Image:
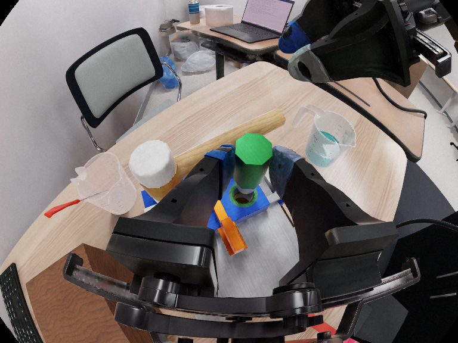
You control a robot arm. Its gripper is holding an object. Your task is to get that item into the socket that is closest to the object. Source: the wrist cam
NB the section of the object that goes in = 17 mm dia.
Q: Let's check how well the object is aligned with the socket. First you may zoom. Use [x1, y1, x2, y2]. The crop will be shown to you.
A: [210, 120, 320, 230]
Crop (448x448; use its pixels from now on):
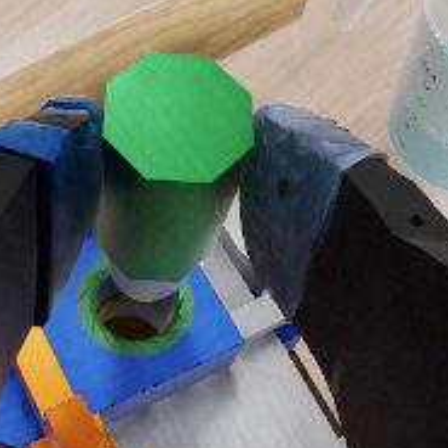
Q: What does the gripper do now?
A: Tilt the object's back end 6° farther from the camera, pivoting on its lower end. Shift the object 1.2 mm left and 3.1 mm closer to the camera. Then slide it straight in.
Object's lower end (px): (146, 270)
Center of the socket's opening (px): (135, 301)
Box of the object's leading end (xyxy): [112, 239, 180, 303]
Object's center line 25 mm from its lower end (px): (156, 224)
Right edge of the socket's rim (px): (178, 308)
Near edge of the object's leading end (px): (140, 303)
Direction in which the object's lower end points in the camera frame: [0.01, 0.43, 0.90]
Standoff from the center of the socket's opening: 9.8 mm
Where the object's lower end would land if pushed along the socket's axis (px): (142, 289)
